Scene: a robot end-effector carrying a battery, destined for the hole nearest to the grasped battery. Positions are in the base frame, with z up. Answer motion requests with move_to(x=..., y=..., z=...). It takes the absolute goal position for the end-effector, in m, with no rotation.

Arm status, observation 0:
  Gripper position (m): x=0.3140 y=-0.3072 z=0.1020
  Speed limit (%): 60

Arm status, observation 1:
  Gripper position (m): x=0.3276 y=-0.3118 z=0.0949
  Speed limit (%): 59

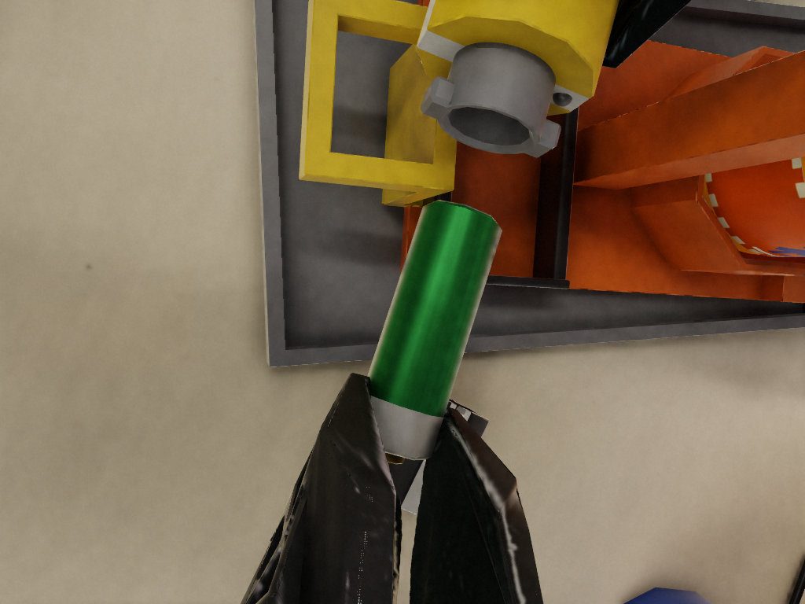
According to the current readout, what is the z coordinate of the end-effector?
0.0949
